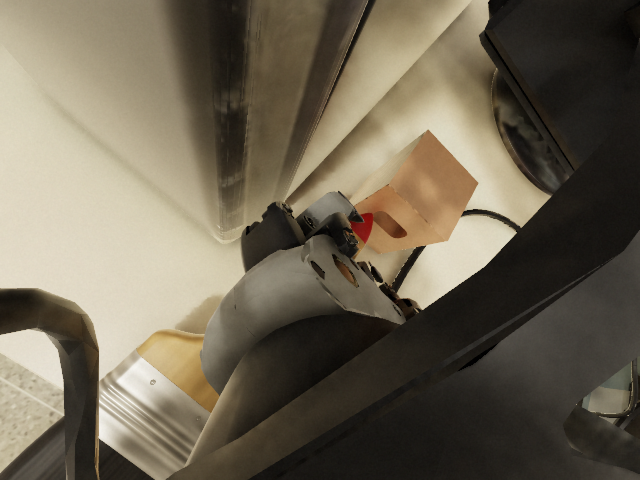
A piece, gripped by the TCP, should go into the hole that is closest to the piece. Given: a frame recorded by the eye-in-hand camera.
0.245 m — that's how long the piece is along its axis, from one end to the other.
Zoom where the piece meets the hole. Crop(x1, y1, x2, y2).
crop(310, 140, 440, 270)
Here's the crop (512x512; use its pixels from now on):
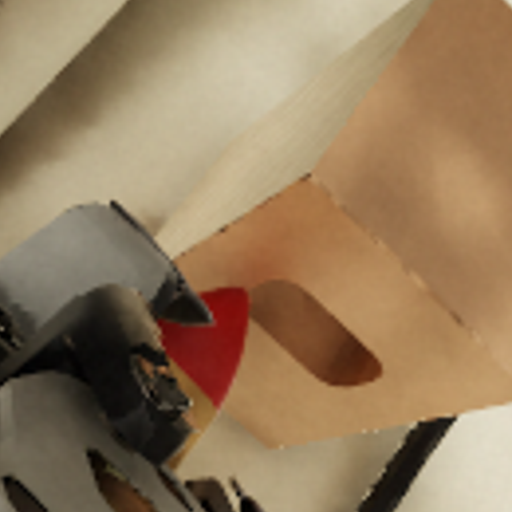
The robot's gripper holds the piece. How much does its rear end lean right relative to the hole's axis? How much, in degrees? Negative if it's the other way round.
-5
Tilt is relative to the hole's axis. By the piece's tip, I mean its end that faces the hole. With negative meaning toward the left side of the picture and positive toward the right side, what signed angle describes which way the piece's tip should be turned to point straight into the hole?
-5°
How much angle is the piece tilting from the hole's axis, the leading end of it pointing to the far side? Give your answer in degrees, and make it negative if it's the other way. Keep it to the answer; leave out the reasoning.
1
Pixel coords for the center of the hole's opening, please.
(310, 335)
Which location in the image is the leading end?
(242, 291)
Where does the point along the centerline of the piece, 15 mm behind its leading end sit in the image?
(197, 342)
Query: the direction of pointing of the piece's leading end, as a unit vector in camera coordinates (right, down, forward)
[0.64, -0.69, 0.33]
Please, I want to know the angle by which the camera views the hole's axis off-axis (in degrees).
58°
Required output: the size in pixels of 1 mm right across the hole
5.2
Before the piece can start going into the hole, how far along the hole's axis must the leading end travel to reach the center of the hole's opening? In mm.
0.9 mm
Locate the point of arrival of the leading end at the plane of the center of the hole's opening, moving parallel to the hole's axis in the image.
(244, 288)
